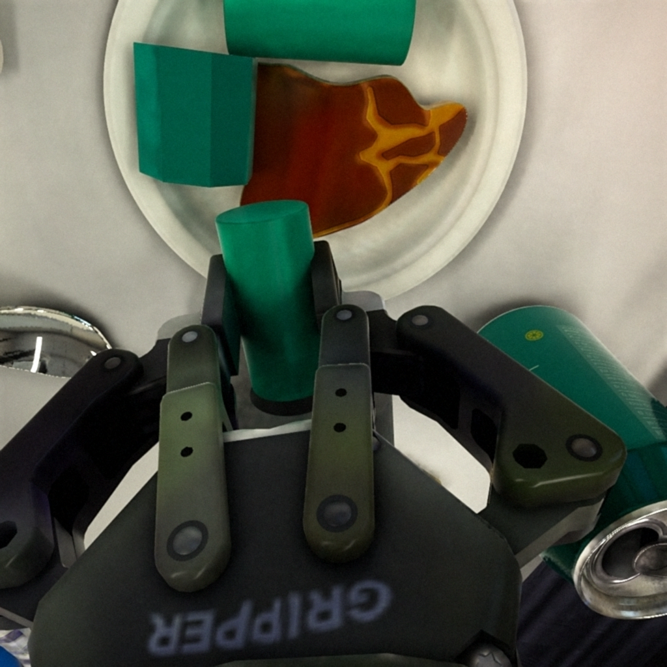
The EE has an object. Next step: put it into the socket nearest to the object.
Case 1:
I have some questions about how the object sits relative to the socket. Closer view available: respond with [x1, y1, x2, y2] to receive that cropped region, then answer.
[100, 120, 460, 480]
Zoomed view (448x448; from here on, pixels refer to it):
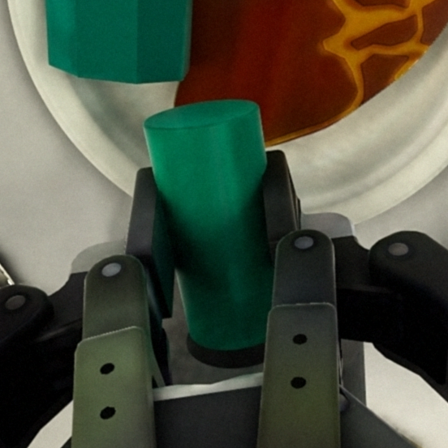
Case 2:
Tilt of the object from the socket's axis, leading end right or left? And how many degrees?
1.2° right
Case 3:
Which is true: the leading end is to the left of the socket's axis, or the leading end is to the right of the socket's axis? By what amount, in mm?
0 mm
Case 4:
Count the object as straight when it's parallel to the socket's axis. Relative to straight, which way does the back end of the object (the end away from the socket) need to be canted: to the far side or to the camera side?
Camera side
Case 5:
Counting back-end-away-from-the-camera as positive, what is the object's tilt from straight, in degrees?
3.7 degrees
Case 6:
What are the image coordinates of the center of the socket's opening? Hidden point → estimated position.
(241, 333)
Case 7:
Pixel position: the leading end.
(239, 322)
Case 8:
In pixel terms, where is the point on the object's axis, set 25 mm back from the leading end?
(224, 242)
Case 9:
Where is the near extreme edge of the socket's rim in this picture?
(247, 367)
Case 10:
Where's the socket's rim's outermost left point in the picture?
(186, 342)
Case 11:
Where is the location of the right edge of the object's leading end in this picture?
(288, 313)
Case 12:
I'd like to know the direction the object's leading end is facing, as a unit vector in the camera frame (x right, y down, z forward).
[0.12, 0.89, 0.43]
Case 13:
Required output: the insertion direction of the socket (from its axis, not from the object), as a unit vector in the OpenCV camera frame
[0.09, 0.87, 0.49]
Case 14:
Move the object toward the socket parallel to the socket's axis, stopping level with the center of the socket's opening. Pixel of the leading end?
(240, 332)
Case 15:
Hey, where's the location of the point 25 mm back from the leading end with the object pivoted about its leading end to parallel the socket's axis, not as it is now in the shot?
(226, 244)
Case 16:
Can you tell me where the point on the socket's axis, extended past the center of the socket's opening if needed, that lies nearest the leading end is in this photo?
(240, 323)
